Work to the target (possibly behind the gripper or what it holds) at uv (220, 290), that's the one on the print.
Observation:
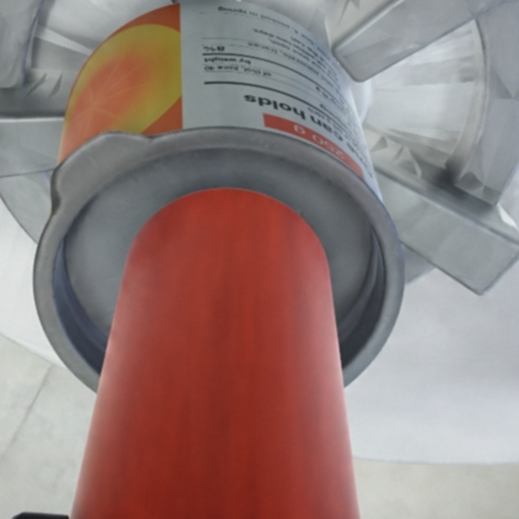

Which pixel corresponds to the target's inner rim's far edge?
(224, 414)
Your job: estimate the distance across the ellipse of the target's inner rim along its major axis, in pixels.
329
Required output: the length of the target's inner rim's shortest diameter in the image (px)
266
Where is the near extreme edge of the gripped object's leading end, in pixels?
(225, 184)
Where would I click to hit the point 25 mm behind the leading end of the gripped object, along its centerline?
(223, 357)
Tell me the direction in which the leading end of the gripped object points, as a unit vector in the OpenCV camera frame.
[0.00, -0.43, 0.90]
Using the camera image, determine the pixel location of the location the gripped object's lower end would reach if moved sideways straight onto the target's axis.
(221, 319)
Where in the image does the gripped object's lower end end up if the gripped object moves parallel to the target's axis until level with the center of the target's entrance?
(226, 248)
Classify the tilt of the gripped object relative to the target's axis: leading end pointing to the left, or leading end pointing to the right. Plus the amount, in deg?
2° right
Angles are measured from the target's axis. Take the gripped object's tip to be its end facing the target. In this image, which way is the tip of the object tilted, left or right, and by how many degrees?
Right, 2 degrees
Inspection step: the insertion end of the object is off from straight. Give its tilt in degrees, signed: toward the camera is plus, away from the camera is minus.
-7°
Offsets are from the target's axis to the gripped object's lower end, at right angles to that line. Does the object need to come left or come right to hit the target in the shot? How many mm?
Left, 1 mm
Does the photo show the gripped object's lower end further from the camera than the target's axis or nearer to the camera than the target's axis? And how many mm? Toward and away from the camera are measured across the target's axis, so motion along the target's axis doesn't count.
9 mm nearer
